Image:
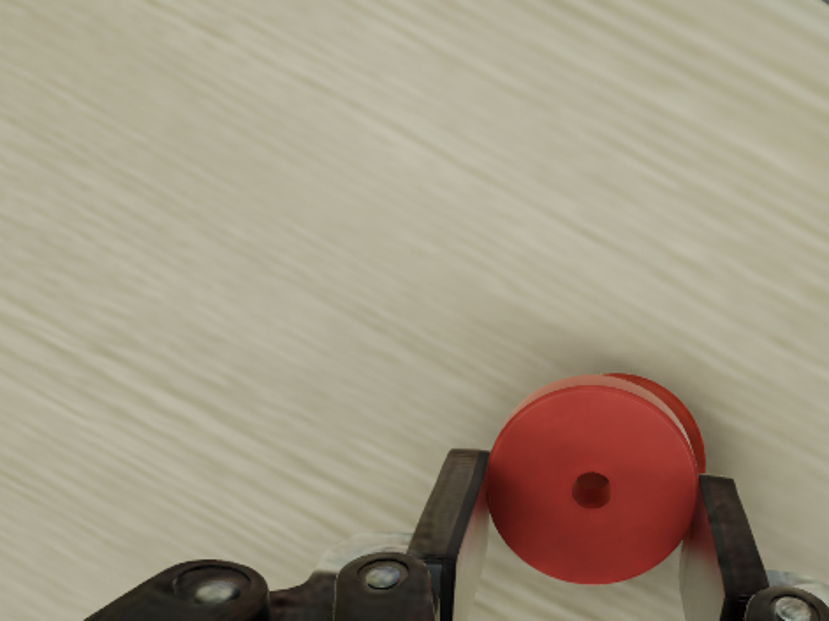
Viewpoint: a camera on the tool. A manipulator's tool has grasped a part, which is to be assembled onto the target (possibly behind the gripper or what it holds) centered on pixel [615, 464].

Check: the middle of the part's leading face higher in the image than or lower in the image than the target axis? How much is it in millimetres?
Higher, 0.5 mm
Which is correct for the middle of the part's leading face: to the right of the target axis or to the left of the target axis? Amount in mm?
Left, 3.5 mm
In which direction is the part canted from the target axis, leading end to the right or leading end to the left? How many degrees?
Left, 2°
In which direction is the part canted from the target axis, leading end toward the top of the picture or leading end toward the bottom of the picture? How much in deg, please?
Up, 12°
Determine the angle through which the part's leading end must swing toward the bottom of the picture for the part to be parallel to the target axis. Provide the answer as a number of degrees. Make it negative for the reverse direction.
12
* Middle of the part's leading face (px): (593, 472)
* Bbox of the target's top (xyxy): [526, 373, 706, 554]
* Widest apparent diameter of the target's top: 182 px
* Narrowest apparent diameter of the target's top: 179 px
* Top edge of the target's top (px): (615, 372)
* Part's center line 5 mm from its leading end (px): (592, 481)
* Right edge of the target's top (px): (707, 465)
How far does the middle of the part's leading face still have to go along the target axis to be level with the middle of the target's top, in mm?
Can't tell exactly from nearly end-on: about 4 to 21 mm. A look from the side would help.
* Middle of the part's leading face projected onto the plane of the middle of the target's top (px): (597, 462)
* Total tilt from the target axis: 12°
